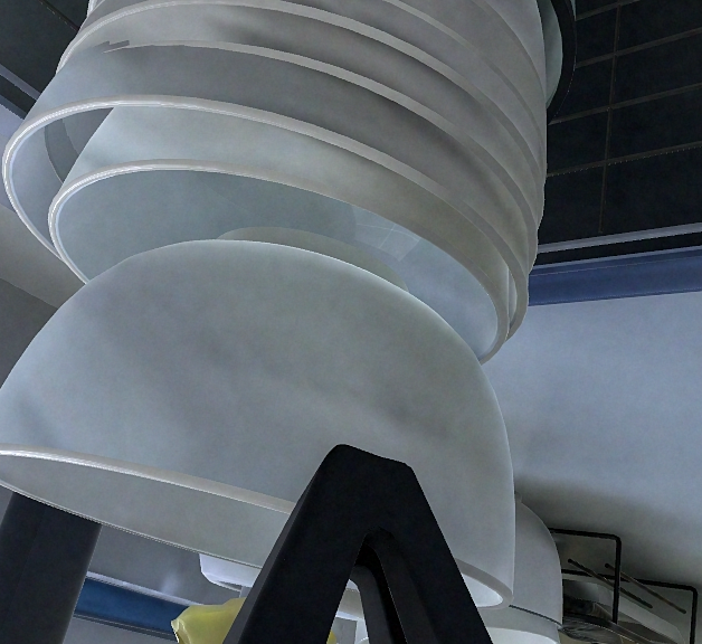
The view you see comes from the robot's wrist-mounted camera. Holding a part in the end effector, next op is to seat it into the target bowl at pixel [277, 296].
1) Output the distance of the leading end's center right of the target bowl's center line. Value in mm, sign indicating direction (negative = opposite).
6.5

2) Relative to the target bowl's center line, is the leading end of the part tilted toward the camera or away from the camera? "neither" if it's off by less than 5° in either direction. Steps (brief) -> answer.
If it were straight, the part would be seen about 66° from end-on
It's seen about 66° from end-on
Its rear end leans 66 - 66 = 0°
Answer: neither

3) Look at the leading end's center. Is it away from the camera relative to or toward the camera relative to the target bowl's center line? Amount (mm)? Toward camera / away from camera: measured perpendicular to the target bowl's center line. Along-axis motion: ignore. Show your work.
Leading end at [308, 280], target bowl at [277, 296]
Gap along the axis ≈ 1.5 mm
Pushed straight in, it lands at [310, 275]
Its miss has a component of 28.9 px toward the camera
Scale that way ≈ 1.59 px/mm
Offset = 28.9 / 1.59 = 18.2 mm
Answer: Toward, 18.2 mm

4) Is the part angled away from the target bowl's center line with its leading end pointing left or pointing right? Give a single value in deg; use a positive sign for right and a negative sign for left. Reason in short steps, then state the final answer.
Leading end at [308, 280]
50 mm back along its center line: [252, 484]
If it were straight, that would be at [253, 484]
The difference has a component of 0.1 px left
At about 4.62 px/mm, that's 0.1 / 4.62 = 0.0 mm
Its rear end leans asin(0.0 / 50) = 0° that way
Answer: 0
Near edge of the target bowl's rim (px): [303, 188]
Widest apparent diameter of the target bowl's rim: 451 px
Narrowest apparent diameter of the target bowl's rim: 175 px
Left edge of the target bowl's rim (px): [63, 235]
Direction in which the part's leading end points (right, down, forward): [0.24, -0.90, 0.37]
